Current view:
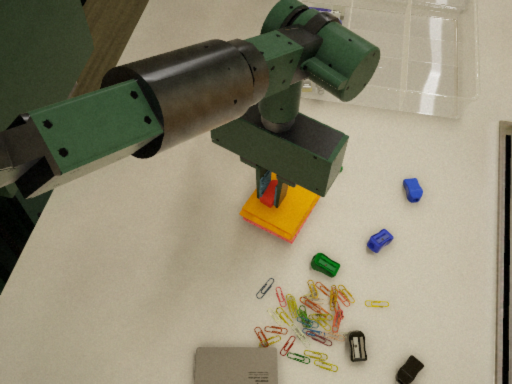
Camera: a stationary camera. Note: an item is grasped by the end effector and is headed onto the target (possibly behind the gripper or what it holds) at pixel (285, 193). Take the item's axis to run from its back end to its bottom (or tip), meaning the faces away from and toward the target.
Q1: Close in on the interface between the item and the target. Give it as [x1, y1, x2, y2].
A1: [170, 140, 340, 310]
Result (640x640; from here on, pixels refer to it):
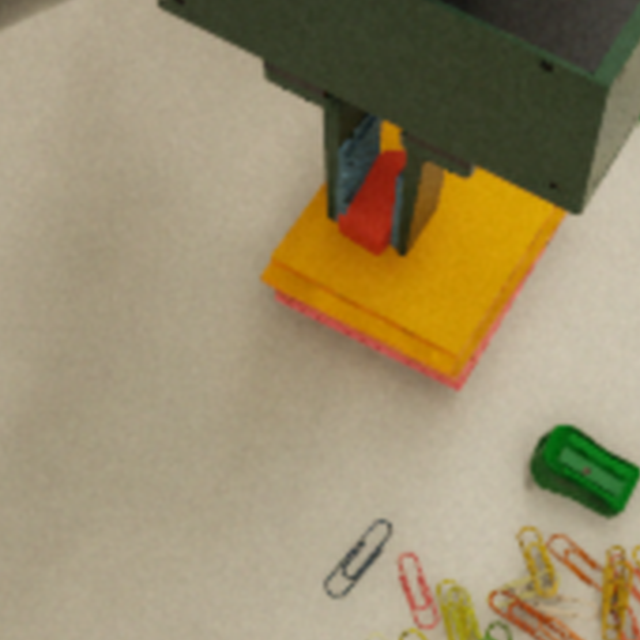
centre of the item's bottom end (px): (386, 209)
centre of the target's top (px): (434, 200)
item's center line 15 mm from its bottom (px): (386, 189)
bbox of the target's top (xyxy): [283, 76, 587, 350]
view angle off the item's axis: 28 deg
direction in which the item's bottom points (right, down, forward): [0.04, 0.48, 0.88]
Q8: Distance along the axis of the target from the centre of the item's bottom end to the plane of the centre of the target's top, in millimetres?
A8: Unclear at this size: about 0 to 74 mm. A closer look would help.
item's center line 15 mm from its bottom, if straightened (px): (387, 186)
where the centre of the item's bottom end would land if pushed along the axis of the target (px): (386, 214)
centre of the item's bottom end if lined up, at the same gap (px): (435, 195)
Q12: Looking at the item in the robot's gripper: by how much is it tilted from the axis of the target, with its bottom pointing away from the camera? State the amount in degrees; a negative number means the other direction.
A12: 4
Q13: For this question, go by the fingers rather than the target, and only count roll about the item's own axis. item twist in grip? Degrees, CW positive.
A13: +6°
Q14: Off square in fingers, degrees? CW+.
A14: +6°
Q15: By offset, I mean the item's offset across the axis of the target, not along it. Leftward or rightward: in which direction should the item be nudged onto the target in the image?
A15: Rightward
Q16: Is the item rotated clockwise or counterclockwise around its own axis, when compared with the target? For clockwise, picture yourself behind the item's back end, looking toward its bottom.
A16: clockwise
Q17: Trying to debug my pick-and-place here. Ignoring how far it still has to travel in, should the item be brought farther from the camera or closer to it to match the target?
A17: Farther
